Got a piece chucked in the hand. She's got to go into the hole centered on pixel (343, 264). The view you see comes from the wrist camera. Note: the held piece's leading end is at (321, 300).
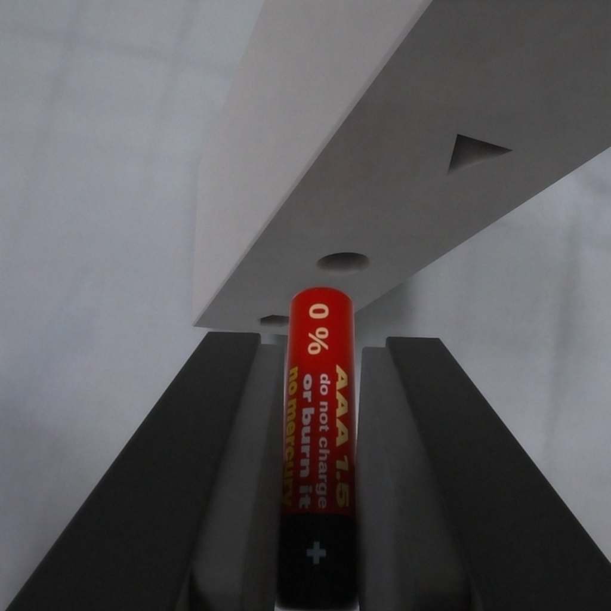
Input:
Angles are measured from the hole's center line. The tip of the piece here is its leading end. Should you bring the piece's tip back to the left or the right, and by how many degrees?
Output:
The left, 3°

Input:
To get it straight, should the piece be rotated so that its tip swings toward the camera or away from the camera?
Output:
Toward the camera

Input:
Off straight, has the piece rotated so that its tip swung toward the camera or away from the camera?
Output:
Away from the camera

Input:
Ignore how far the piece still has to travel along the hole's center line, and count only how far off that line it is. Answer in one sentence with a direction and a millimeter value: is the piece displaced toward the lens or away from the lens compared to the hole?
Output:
It is displaced 14.9 mm toward the lens.

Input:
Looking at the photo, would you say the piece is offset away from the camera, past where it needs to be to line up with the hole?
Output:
No
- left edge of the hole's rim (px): (315, 266)
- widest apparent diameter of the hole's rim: 55 px
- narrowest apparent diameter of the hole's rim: 23 px
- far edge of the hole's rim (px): (343, 275)
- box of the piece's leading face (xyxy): [290, 283, 353, 316]
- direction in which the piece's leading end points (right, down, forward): [0.03, -0.85, 0.53]
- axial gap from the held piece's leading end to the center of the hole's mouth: 13.0 mm
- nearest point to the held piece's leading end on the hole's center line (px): (347, 326)
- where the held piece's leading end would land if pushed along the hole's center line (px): (318, 229)
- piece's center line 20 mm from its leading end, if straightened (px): (328, 426)
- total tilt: 13°
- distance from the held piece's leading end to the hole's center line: 15.5 mm
